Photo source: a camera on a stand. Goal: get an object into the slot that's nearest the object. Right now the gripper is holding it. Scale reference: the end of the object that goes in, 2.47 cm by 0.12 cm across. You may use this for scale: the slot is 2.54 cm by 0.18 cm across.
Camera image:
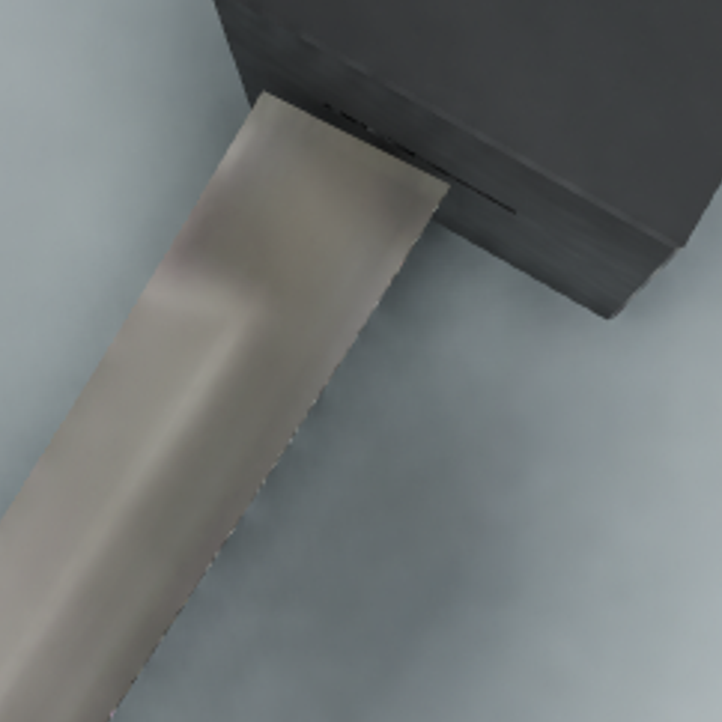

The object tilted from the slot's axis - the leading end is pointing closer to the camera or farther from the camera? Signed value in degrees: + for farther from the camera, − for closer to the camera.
-2.0

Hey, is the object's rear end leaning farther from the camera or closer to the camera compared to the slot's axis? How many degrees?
2.0° farther

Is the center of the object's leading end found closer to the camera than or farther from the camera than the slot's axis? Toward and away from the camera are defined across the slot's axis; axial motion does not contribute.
farther

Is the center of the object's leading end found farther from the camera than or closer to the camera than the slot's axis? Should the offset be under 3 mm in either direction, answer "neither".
farther

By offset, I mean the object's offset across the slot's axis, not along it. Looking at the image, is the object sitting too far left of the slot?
Yes

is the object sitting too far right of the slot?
no

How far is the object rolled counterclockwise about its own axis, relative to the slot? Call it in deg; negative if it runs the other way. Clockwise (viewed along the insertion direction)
4.2

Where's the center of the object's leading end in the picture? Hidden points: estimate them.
(358, 134)

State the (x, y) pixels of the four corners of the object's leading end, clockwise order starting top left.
(268, 82), (449, 184), (449, 186), (269, 84)

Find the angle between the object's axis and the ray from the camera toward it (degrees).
80.6

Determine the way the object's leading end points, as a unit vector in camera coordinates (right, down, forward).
[0.51, -0.86, 0.03]

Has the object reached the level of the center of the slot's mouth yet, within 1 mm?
yes

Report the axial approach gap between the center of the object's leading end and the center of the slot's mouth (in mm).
0

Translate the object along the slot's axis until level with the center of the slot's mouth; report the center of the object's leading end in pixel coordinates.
(359, 132)

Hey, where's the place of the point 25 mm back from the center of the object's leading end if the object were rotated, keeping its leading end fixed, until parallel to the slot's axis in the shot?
(248, 317)
